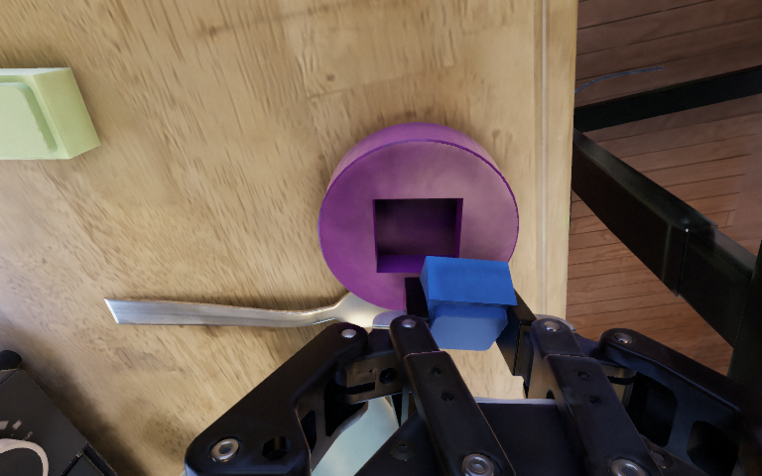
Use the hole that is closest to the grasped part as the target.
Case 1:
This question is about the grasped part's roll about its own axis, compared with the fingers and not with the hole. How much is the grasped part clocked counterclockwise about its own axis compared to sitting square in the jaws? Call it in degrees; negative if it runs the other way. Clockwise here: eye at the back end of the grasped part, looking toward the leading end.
-5.3

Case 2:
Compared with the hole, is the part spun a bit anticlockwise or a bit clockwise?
clockwise

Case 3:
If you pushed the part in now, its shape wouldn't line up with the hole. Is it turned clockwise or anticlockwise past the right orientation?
It's turned clockwise past it.

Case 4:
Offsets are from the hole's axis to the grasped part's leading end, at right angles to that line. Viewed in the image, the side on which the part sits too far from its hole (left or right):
Right

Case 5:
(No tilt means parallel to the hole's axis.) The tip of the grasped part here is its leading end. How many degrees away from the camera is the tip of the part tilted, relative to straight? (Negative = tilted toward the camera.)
-19.3°

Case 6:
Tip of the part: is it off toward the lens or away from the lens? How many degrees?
Toward the lens, 19.3°

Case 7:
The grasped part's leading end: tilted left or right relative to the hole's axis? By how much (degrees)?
right, 3.5 deg

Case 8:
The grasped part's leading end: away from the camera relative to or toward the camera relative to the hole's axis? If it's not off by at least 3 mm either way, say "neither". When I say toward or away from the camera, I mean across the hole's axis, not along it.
away

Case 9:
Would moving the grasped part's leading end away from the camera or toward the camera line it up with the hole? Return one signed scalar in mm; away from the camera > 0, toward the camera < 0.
-17.3

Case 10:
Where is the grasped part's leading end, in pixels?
[457, 281]

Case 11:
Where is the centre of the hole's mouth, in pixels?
[417, 237]

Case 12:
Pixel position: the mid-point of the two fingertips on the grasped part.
[454, 297]

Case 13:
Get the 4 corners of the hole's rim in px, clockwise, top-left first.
[372, 199], [463, 197], [458, 272], [376, 273]

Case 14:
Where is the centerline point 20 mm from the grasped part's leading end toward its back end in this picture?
[462, 325]

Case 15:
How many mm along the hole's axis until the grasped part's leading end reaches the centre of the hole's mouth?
11.1 mm

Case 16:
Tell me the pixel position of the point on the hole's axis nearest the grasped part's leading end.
[418, 252]

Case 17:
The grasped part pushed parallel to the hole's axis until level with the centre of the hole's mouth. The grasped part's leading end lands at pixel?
[453, 266]

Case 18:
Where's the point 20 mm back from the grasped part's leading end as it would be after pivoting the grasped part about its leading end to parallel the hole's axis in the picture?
[464, 314]
